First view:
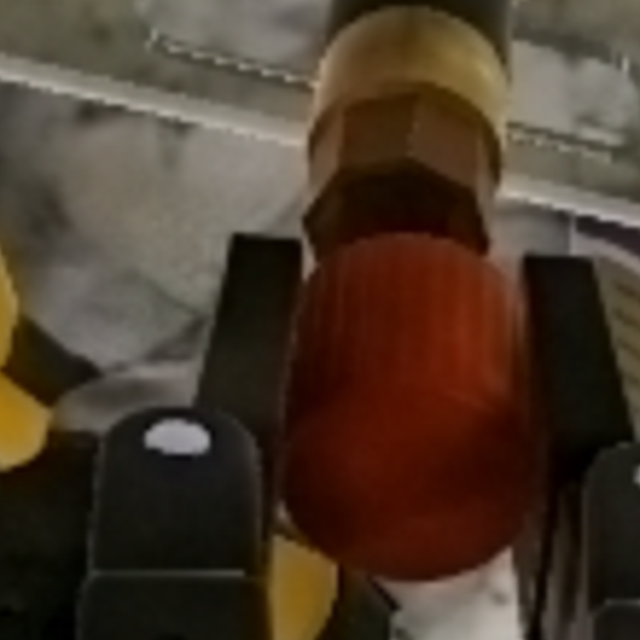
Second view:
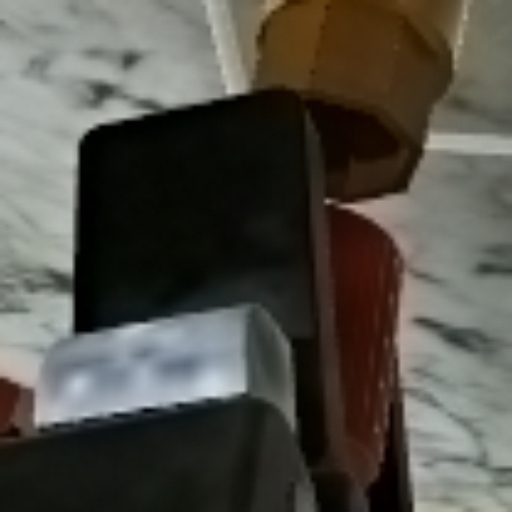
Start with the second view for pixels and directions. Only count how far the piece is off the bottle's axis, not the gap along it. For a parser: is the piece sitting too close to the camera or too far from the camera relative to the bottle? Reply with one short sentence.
It is too far from the camera.
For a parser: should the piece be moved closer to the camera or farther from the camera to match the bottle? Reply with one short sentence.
It should be moved closer to the camera.
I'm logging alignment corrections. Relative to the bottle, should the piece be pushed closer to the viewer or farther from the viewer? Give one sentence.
It should be pushed closer to the viewer.
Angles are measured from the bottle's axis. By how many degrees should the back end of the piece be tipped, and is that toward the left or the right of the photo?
8°, toward the left.
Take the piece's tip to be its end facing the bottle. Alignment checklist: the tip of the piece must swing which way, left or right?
right
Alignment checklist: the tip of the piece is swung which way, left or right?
left
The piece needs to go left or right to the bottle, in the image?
Right
